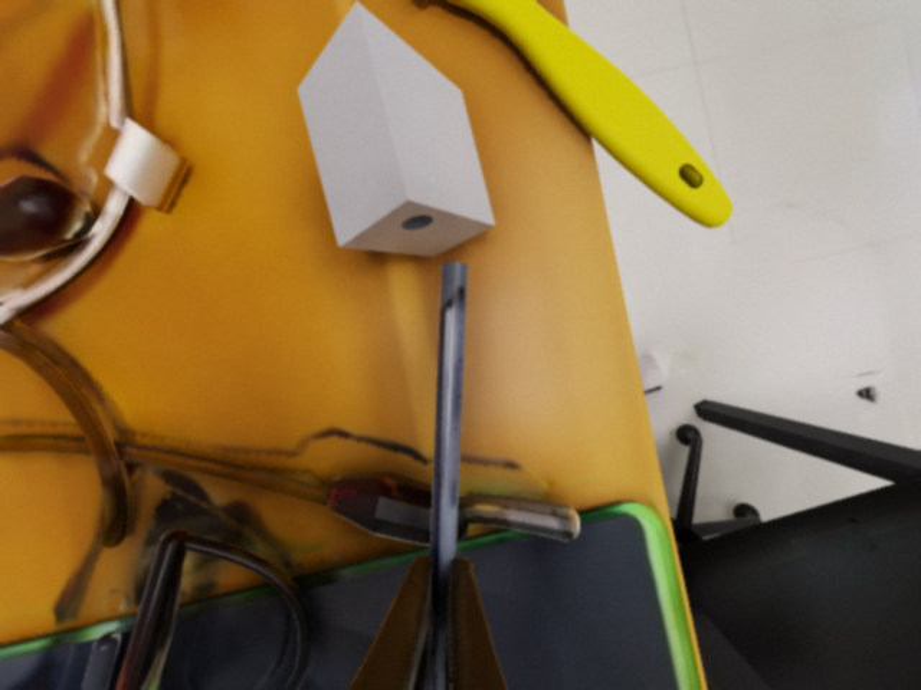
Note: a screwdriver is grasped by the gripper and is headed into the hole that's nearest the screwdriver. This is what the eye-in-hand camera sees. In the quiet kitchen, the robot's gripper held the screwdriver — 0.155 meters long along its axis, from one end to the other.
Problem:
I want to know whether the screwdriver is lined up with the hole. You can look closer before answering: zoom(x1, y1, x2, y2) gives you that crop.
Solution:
zoom(330, 150, 550, 370)
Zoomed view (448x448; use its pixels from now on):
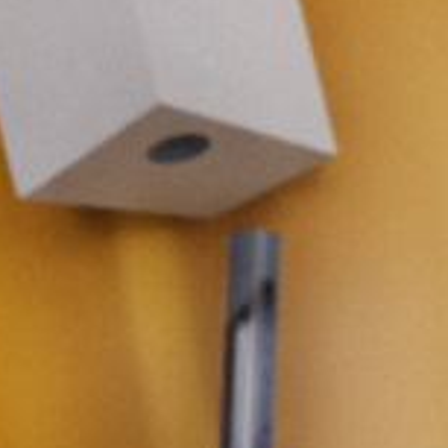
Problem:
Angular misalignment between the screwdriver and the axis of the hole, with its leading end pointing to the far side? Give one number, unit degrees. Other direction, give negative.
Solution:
0
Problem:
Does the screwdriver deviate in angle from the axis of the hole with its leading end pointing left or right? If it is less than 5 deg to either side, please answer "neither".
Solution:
Right
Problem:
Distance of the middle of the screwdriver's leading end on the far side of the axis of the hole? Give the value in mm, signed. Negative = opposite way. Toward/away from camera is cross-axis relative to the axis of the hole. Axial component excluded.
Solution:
0.1
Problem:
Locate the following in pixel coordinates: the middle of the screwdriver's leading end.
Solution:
(253, 235)
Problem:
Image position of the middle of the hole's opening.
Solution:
(178, 149)
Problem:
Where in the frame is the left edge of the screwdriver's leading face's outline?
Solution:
(226, 234)
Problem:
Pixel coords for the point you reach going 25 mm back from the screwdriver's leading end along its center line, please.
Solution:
(246, 427)
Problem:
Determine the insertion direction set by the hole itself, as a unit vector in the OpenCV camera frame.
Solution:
[-0.25, -0.97, -0.02]
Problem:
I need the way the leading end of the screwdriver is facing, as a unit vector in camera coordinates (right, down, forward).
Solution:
[0.04, -1.00, -0.02]
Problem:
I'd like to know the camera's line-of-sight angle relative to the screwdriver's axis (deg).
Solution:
77 deg
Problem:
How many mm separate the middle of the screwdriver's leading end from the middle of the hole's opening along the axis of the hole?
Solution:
13.1 mm
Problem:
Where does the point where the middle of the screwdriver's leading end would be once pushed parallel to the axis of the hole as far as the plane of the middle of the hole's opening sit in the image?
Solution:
(228, 137)
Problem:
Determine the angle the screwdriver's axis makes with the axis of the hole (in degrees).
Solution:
17 deg
